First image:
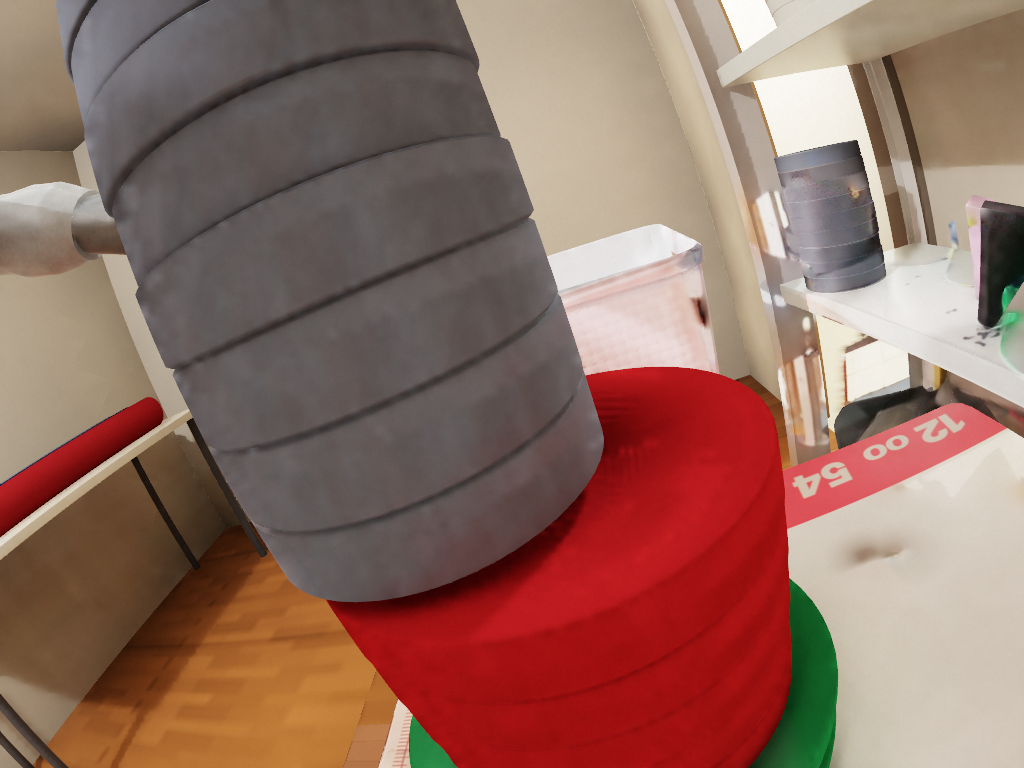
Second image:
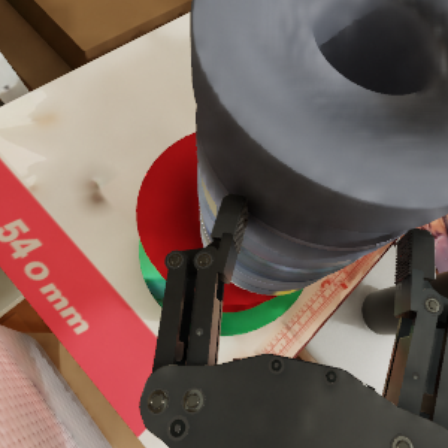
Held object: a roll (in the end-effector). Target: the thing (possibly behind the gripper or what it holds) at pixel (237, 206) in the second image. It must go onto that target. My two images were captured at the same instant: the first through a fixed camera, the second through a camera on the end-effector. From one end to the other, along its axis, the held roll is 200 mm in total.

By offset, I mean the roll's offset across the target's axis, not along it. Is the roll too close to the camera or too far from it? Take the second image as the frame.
Too close
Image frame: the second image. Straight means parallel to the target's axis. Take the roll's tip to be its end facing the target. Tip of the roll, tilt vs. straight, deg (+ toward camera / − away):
2°
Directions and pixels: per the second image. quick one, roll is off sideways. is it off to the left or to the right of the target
to the right
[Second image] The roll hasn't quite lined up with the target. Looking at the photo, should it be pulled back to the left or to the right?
It should be pulled back to the left.
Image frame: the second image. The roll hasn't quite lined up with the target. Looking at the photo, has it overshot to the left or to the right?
It has overshot to the right.
